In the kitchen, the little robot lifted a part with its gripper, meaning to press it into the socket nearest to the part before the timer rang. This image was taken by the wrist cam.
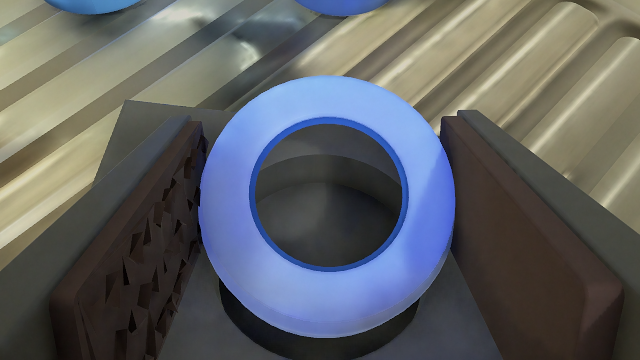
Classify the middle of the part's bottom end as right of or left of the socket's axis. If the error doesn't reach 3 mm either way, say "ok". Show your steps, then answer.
Bottom at [325, 217], socket at [321, 248]
Gap along the axis ≈ 8.8 mm
Pushed straight in, it lands at [324, 236]
Its miss has a component of 2.2 px right
Scale that way ≈ 4.92 px/mm
Offset = 2.2 / 4.92 = 0.4 mm
=> ok

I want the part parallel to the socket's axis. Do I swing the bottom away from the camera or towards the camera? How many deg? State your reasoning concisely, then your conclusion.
If it were straight, the part would be seen about 26° from end-on
It's seen about 11° from end-on
Its tail end leans 26 - 11 = 15° towards the camera, so its bottom points away from the camera
=> towards, 15°

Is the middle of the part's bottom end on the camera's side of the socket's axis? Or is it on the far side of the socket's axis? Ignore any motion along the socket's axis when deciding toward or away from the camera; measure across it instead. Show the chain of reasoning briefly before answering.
Bottom at [325, 217], socket at [321, 248]
Gap along the axis ≈ 8.8 mm
Pushed straight in, it lands at [324, 236]
Its miss has a component of 12.2 px away from the camera
Scale that way ≈ 4.54 px/mm
Offset = 12.2 / 4.54 = 2.7 mm
=> far side

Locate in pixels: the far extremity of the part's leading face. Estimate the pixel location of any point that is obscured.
[330, 109]

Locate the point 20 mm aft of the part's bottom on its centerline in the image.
[328, 192]

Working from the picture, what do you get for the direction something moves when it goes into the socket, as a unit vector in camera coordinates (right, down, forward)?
[-0.01, 0.50, 0.87]

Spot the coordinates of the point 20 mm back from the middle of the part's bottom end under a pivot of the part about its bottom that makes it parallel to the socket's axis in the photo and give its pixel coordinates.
[328, 162]
